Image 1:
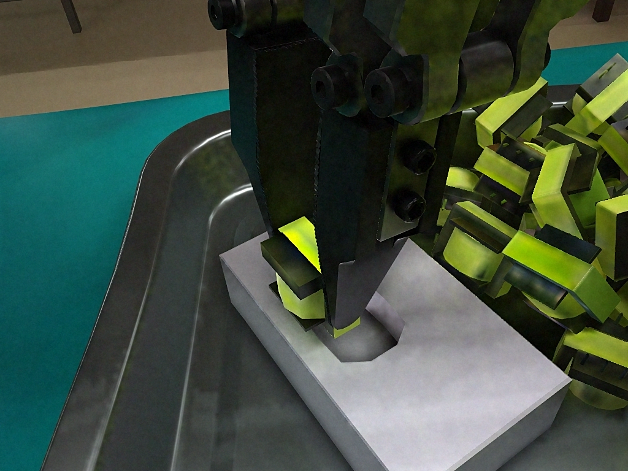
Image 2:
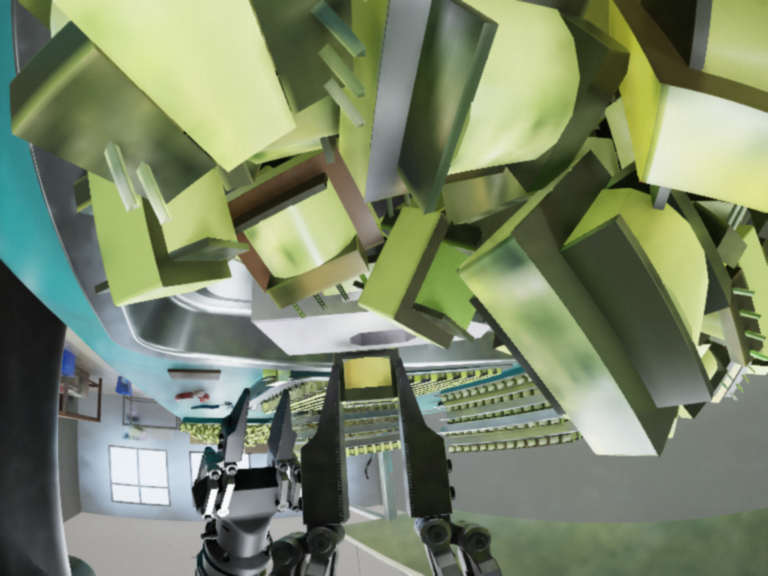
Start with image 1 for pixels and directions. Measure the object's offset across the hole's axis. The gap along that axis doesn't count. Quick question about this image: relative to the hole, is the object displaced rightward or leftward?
It's displaced leftward.
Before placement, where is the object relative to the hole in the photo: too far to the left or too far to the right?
It's too far to the left.
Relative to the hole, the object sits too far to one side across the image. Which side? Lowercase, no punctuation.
left
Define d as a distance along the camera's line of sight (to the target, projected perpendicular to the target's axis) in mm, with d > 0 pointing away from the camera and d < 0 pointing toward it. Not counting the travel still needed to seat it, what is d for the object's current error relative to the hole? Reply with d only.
3.4
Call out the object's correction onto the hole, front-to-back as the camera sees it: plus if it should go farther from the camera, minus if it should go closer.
-3.4 mm
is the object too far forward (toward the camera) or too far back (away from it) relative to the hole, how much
too far back, 3.4 mm
